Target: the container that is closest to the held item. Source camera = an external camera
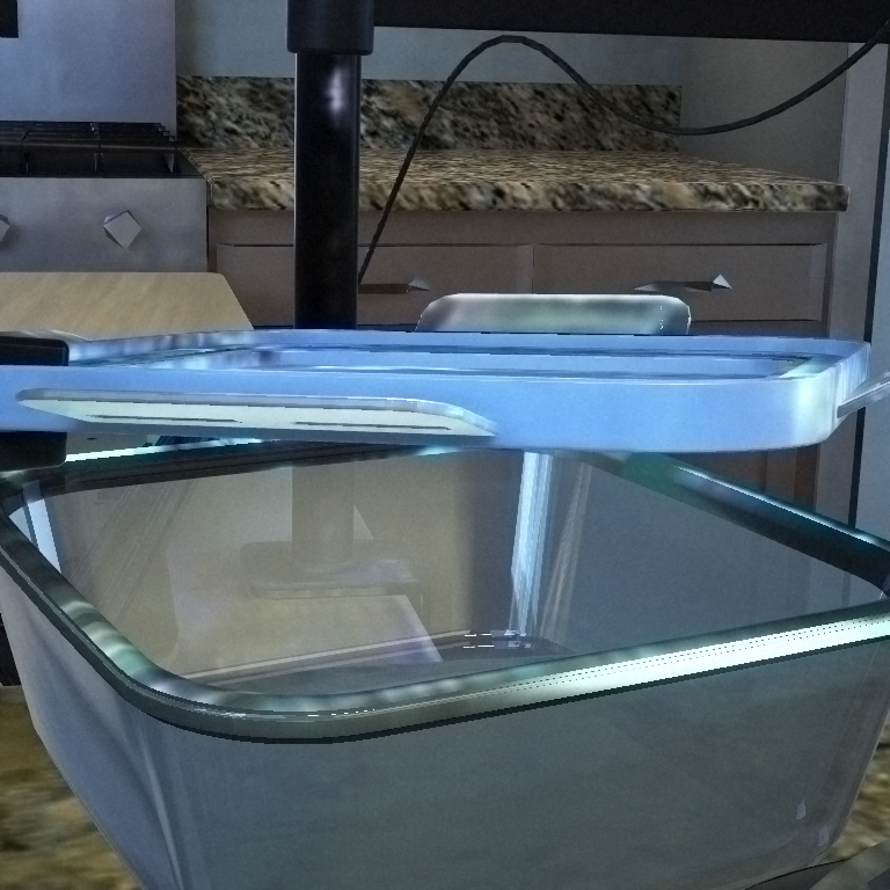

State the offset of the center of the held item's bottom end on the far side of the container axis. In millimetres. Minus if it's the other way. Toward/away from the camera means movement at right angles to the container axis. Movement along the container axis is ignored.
24
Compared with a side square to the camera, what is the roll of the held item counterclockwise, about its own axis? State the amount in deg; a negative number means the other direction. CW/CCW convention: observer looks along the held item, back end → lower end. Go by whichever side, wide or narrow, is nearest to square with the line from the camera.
-18
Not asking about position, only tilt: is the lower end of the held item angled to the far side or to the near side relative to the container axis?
Near side
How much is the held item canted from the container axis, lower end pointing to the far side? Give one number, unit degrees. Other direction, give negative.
-7
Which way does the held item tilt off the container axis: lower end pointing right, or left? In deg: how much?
Right, 1°
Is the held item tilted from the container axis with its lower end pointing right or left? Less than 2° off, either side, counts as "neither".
neither
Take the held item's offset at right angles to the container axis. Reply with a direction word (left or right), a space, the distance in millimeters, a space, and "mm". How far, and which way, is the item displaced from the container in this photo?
right 3 mm
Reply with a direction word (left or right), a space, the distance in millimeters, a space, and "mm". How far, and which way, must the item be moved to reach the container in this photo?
left 3 mm
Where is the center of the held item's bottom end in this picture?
(439, 401)
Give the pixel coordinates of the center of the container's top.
(423, 519)
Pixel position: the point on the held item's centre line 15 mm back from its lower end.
(439, 331)
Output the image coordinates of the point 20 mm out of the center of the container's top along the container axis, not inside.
(425, 423)
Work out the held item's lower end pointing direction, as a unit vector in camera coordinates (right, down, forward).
[0.00, 0.99, 0.11]
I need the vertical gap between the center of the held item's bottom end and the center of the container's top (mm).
19 mm
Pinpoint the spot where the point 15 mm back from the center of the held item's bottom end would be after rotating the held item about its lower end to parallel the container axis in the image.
(440, 332)
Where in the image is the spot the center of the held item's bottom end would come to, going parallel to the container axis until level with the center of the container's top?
(437, 488)
